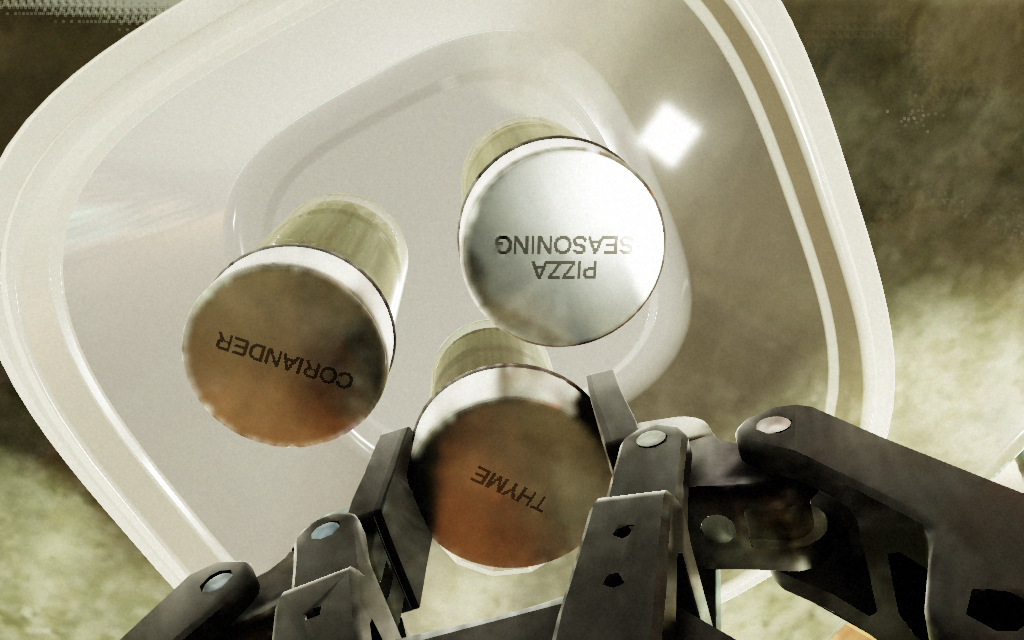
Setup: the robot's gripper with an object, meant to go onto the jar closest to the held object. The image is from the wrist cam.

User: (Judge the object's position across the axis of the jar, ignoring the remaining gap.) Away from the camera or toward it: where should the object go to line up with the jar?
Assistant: Away from it
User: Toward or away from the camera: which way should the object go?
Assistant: Away from the camera
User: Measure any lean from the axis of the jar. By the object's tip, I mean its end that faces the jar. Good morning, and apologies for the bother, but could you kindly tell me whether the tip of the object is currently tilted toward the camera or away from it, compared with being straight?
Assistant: Toward
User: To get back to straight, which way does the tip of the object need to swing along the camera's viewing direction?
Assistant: Away from the camera
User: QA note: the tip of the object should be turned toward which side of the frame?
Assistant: Left
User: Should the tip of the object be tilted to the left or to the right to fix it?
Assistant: The tip should be tilted to the left.
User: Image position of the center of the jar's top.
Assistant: (506, 513)
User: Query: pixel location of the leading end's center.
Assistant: (510, 450)
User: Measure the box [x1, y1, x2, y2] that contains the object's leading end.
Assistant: [412, 362, 608, 529]
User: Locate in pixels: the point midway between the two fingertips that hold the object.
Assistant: (506, 438)
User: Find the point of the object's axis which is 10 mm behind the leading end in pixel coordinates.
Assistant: (510, 476)
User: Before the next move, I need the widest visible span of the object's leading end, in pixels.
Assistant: 197 px
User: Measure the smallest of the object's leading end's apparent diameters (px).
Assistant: 167 px
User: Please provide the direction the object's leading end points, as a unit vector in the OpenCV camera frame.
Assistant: [-0.01, -0.39, 0.92]
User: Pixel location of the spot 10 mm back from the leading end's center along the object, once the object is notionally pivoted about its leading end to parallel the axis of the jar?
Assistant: (513, 474)
